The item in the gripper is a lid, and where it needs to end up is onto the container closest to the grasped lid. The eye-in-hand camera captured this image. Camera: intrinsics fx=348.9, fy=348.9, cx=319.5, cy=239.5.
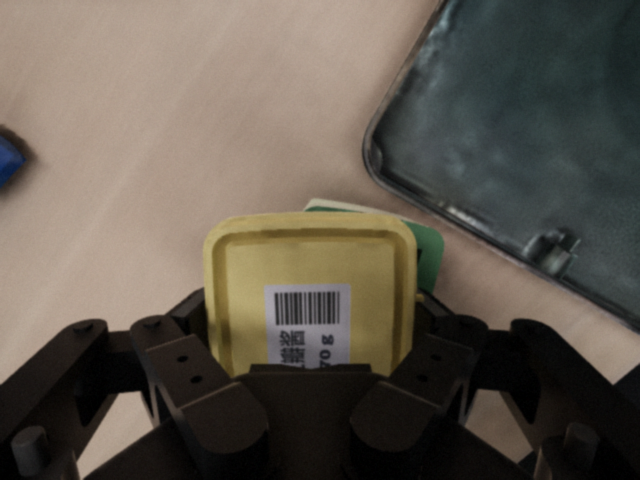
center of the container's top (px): (355, 301)
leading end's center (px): (316, 330)
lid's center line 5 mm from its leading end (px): (316, 337)
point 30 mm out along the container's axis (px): (365, 337)
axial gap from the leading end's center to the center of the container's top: 32.5 mm
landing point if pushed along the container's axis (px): (315, 292)
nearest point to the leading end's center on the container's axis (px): (366, 341)
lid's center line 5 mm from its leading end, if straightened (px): (316, 337)

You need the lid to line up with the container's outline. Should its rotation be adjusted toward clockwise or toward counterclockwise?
It should be adjusted toward clockwise.

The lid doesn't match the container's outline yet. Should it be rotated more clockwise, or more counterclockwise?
It should be rotated more clockwise.

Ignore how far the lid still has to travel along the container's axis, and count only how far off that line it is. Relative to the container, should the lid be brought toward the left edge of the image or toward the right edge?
It should be brought toward the right edge.

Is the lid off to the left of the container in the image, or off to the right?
It's off to the left.

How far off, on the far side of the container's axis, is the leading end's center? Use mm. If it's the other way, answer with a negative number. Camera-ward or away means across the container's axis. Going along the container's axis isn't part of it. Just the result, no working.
-7.7

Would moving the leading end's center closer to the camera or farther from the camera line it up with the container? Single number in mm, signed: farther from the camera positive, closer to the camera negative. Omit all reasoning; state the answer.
+7.7
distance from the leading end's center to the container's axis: 19.3 mm
